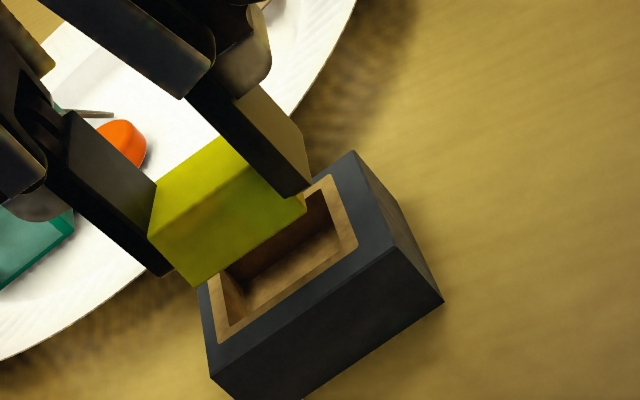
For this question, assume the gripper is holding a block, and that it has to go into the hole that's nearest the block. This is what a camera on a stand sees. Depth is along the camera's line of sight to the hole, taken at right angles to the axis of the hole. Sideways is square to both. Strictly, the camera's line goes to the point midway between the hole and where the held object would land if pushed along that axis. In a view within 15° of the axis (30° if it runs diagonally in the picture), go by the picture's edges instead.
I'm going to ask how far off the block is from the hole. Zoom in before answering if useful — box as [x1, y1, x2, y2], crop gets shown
[100, 80, 400, 380]
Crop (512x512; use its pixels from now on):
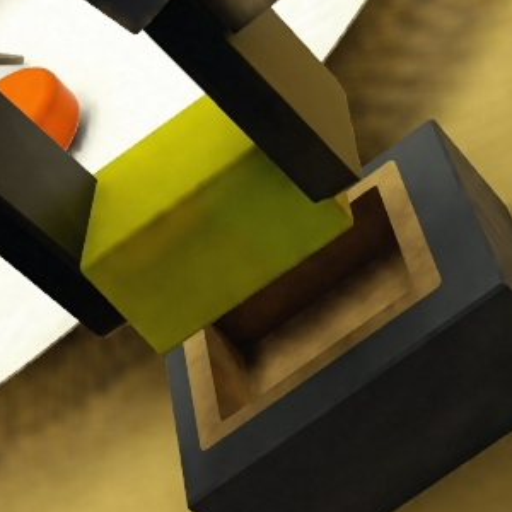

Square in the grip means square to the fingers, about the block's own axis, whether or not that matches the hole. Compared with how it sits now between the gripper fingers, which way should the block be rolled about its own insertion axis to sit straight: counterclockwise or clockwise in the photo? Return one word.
clockwise

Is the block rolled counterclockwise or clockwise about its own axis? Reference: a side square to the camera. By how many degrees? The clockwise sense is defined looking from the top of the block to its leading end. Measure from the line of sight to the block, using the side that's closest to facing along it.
clockwise, 16°

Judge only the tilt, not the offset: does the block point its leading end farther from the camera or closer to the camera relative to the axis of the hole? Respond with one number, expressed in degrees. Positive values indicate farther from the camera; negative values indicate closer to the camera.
-5

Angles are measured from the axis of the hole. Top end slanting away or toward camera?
away

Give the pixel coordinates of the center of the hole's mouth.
(301, 299)

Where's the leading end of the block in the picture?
(252, 246)

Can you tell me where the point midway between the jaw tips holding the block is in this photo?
(228, 215)

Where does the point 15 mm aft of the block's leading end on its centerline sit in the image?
(184, 168)

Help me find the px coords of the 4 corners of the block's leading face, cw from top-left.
(160, 263), (337, 139), (356, 226), (161, 359)

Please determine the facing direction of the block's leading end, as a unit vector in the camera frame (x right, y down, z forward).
[0.58, 0.70, 0.43]

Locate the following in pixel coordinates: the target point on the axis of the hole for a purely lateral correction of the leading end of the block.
(252, 248)

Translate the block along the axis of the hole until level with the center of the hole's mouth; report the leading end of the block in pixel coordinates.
(301, 296)
